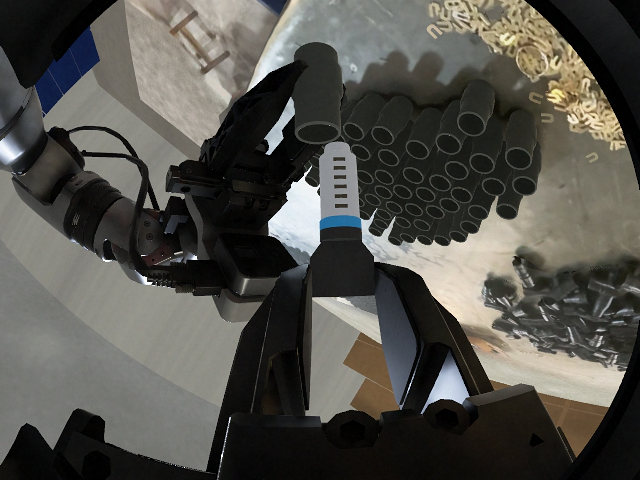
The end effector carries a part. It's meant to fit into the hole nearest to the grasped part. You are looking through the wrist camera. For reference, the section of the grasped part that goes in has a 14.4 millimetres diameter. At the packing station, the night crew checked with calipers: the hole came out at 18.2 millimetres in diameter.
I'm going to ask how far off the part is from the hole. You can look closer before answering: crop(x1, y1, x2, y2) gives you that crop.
crop(200, 20, 480, 300)
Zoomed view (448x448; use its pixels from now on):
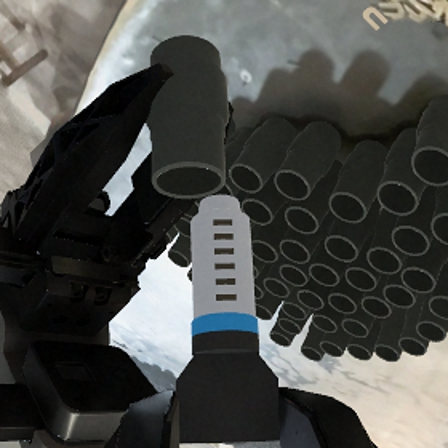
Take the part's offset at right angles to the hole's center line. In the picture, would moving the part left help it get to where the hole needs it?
Yes
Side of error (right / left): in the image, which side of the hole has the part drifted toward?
Right
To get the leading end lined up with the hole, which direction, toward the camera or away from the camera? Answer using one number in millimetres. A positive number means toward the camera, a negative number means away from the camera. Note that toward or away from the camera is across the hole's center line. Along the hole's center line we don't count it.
-11
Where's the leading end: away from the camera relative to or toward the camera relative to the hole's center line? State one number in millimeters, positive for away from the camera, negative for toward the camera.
-11
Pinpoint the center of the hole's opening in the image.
[188, 183]
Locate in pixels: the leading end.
[219, 204]
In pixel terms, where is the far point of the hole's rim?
[190, 197]
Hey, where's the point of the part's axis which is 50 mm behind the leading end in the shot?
[227, 406]
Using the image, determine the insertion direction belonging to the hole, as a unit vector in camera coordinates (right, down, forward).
[-0.03, -0.99, 0.14]
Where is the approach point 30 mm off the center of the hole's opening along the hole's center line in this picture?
[191, 283]
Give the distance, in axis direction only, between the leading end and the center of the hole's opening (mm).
12 mm
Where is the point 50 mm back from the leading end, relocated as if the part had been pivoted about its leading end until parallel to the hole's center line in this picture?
[228, 407]
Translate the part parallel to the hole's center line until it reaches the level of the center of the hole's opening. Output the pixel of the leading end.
[217, 162]
